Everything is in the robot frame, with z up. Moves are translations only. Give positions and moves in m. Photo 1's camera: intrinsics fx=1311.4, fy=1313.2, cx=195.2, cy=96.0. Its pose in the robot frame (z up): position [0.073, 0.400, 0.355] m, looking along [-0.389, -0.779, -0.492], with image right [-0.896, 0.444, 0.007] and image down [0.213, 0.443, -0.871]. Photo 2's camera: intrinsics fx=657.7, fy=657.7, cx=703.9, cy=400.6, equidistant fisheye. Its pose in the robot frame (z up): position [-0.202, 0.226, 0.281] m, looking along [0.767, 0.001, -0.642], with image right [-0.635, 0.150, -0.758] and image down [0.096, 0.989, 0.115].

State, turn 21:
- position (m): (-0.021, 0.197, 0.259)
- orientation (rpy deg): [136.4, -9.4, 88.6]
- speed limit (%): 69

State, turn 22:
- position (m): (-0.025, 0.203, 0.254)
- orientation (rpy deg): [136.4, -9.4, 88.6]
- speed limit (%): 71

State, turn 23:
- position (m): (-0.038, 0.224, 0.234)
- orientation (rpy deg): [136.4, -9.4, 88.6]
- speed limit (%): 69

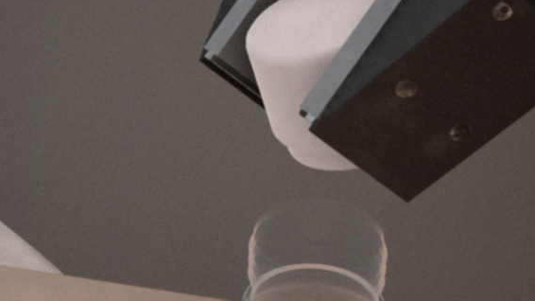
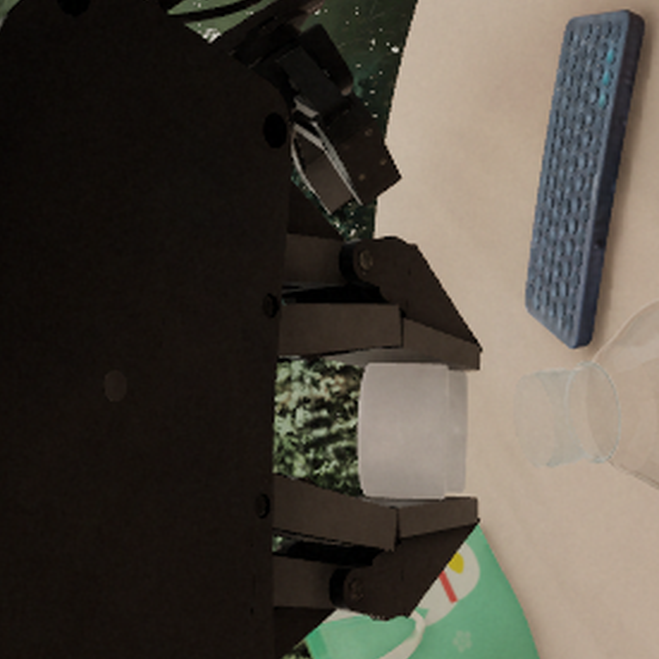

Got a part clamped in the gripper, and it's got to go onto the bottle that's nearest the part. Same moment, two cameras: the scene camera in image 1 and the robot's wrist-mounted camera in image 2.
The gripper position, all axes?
(-0.038, 0.224, 0.234)
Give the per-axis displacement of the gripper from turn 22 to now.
(-0.013, 0.021, -0.020)
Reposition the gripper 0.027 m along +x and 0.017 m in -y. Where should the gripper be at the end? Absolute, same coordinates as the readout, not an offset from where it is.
(-0.011, 0.207, 0.234)
